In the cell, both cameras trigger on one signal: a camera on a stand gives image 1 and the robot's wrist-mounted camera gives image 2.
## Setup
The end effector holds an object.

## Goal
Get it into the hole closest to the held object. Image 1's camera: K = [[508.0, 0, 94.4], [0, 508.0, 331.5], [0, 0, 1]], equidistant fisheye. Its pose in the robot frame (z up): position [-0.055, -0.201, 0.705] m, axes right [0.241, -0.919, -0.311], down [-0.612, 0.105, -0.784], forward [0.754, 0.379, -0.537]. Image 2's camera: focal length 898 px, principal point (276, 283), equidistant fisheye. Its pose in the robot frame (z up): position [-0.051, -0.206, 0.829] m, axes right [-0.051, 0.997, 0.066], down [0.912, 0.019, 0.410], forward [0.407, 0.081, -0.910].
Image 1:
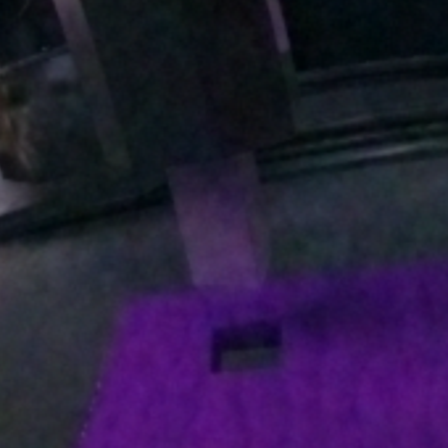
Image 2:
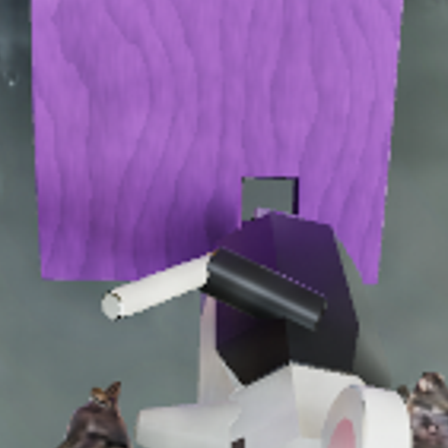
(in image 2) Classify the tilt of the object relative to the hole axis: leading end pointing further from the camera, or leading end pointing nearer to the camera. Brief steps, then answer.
Leading end at (272, 227)
50 mm back along its center line: (291, 364)
If it were straight, that would be at (293, 345)
The difference has a component of 18.7 px further from the camera
At about 5.82 px/mm, that's 18.7 / 5.82 = 3.2 mm
Its back end leans asin(3.2 / 50) = 4° that way, so its leading end points nearer to the camera
Final answer: Nearer
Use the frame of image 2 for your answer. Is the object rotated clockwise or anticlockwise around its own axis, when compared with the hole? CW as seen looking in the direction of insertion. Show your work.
Across its leading end, its midline runs from (252, 222) to (292, 231)
Matched to the hole, that would run from (252, 226) to (293, 227)
So it's rolled about 12° clockwise
Final answer: Clockwise
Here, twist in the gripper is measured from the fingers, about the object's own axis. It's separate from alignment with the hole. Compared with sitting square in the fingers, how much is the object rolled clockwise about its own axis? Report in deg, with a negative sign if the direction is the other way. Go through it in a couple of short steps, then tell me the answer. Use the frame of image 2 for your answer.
Across its leading end, its midline runs from (252, 222) to (292, 231)
Square in the fingers, that would run from (252, 226) to (293, 227)
So it's rolled about 12° clockwise
Final answer: 12
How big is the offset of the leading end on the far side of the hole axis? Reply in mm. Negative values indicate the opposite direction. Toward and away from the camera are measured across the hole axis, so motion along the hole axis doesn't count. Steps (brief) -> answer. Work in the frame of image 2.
Image 2: leading end at (272, 227), hole at (268, 204)
Image 1: leading end at (238, 291), hole at (248, 343)
Let g be the gap along the axis, d the offset away from image 2's camera, and s the offset to the right in image 2
s ≈ 0.0 mm
In image 2 it looks 4.5 mm out along the axis: 0.33 g + 0.94 d = 4.5
In image 1 it looks 8.2 mm out along the axis: 0.78 g + 0.62 d - 0.06 s = 8.2
Solving: g = 9.3 mm, d = 1.5 mm
Final answer: 1.5
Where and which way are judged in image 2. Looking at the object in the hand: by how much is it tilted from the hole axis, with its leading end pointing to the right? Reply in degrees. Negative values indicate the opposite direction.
1
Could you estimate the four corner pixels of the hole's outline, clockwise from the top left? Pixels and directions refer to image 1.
(215, 325), (282, 318), (285, 364), (210, 371)
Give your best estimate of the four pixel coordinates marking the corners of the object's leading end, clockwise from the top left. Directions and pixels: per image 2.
(258, 204), (297, 213), (286, 249), (247, 240)
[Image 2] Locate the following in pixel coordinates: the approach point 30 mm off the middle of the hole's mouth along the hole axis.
(278, 260)
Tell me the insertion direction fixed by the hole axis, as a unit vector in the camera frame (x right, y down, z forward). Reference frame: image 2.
[-0.07, -0.41, 0.91]
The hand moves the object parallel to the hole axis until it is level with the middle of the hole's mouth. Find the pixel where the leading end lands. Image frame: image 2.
(269, 211)
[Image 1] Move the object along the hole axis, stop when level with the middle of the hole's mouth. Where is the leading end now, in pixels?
(246, 338)
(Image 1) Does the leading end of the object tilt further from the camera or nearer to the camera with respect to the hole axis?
Nearer
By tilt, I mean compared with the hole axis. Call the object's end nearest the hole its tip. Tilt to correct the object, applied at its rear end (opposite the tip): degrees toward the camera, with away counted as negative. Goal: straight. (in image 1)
4°
